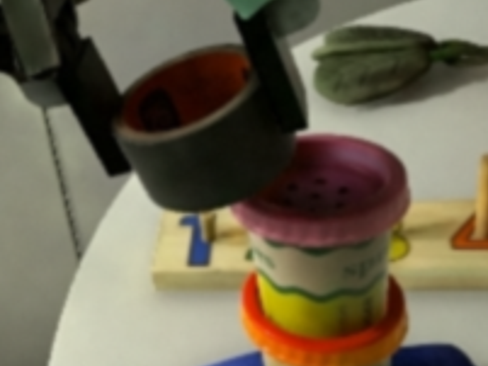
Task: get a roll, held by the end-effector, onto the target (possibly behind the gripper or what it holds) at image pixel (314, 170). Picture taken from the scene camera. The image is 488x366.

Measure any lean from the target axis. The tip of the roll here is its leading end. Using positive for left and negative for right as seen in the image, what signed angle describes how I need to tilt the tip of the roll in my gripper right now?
15°
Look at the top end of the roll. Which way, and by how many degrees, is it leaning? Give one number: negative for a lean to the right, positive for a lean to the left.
+15°
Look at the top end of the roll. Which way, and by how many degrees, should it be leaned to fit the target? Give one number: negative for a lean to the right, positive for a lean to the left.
-15°
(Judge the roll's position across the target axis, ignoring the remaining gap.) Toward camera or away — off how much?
7.3 mm toward the camera.
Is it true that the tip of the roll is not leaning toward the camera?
Yes
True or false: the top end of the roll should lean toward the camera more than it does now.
False
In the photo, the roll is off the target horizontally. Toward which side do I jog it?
The right side
